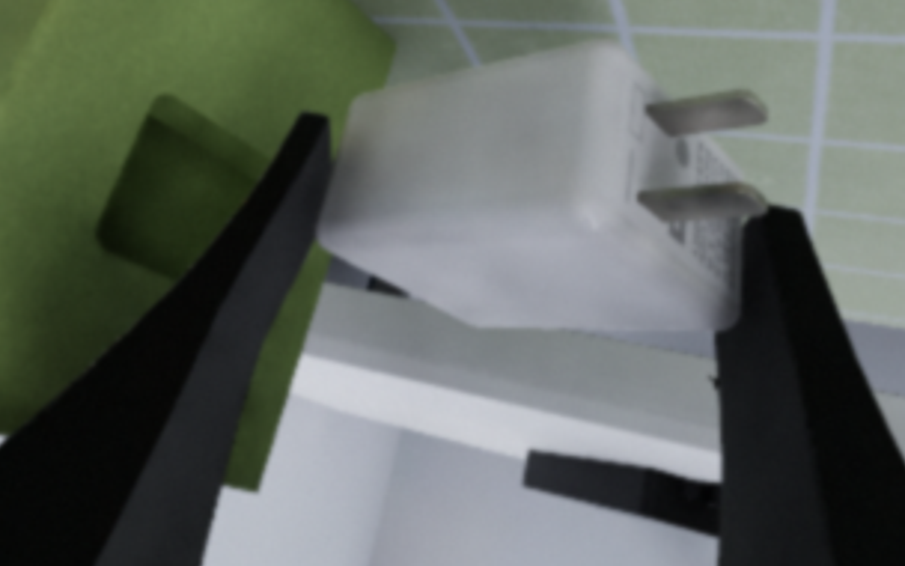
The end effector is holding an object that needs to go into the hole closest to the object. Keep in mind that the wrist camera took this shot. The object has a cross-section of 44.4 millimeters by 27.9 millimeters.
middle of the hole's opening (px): (217, 211)
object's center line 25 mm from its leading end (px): (524, 204)
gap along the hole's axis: 36.1 mm
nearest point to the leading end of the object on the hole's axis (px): (363, 220)
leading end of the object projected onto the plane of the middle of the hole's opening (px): (268, 207)
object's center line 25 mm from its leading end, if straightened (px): (534, 221)
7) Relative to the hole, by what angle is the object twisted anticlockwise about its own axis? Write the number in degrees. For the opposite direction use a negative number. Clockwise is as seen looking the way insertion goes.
-1
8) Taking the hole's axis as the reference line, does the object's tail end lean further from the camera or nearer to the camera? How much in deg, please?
7° nearer
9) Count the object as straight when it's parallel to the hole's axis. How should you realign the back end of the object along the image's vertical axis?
Tilt it down
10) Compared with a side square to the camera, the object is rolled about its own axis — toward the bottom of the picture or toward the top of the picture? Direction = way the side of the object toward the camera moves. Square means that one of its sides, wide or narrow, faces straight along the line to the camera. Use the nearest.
up
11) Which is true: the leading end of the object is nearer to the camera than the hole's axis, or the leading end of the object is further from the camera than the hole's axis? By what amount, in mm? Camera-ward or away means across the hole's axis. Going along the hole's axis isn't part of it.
13.2 mm further
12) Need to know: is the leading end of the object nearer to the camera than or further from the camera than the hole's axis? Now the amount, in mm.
13.2 mm further
